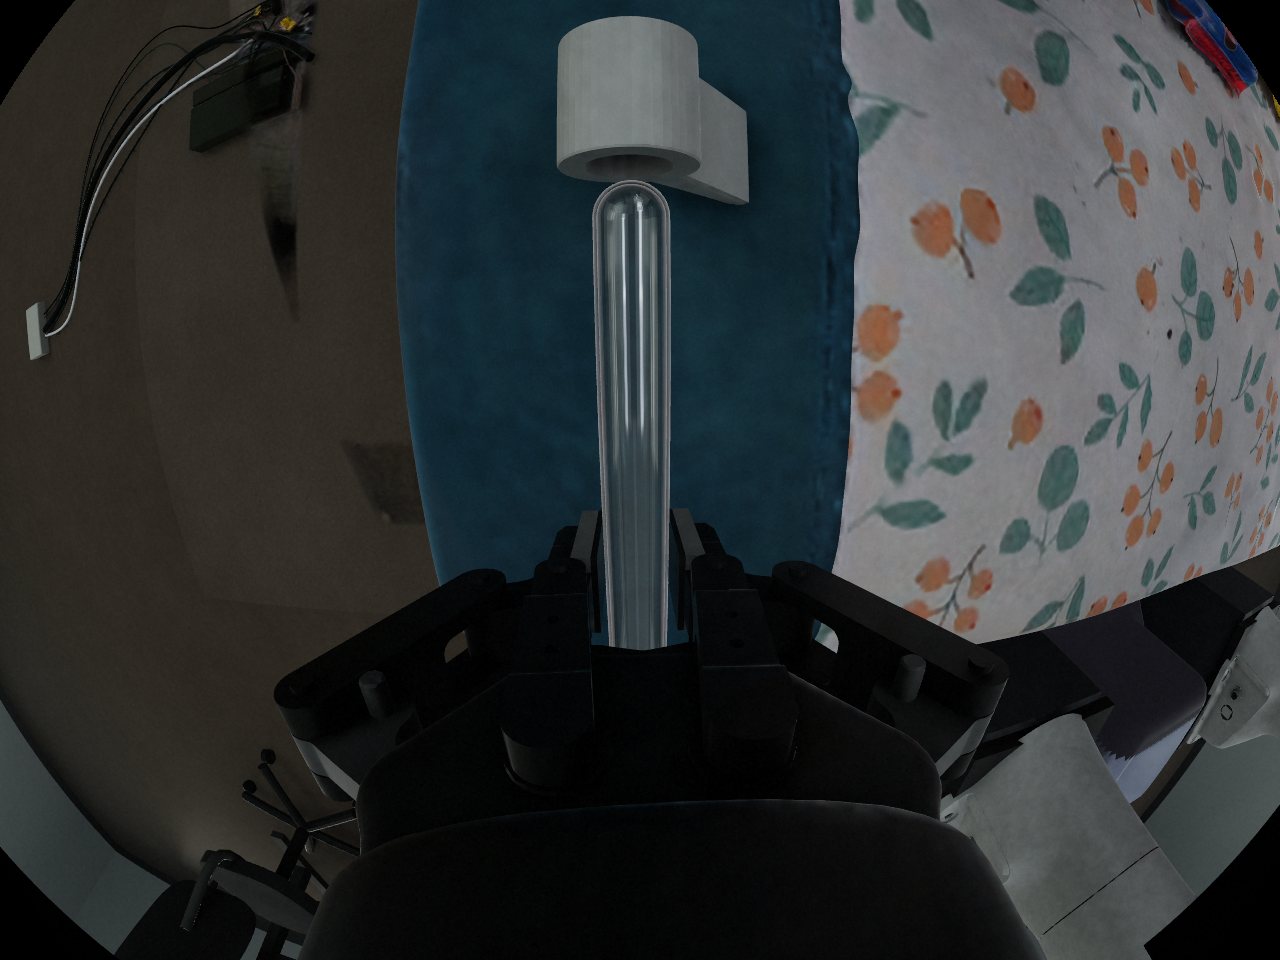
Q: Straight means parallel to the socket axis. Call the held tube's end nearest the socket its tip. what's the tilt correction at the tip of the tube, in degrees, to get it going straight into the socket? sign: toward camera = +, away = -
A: -3°

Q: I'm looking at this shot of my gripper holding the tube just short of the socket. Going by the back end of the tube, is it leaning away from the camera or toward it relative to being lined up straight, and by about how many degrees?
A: Away from the camera, 3°

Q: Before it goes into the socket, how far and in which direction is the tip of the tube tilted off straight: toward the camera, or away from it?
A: 3° toward the camera

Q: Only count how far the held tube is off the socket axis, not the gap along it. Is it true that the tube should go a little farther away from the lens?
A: Yes
